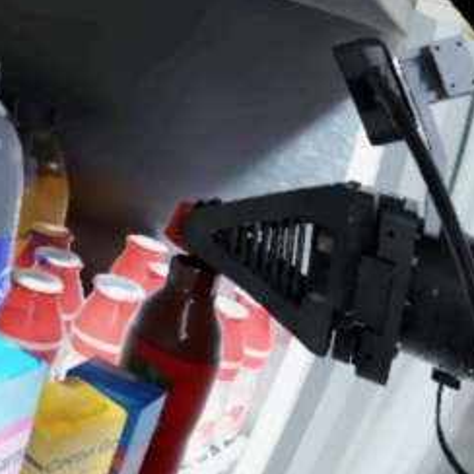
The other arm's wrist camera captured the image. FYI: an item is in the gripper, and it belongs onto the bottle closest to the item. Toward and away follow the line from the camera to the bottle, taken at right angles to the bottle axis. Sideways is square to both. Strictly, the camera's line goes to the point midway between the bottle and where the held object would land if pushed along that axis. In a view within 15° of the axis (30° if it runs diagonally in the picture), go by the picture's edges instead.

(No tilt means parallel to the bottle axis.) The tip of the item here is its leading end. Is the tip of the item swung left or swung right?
It's swung left.
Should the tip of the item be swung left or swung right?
It should be swung right.
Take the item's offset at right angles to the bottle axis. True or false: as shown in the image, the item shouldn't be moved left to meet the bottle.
True
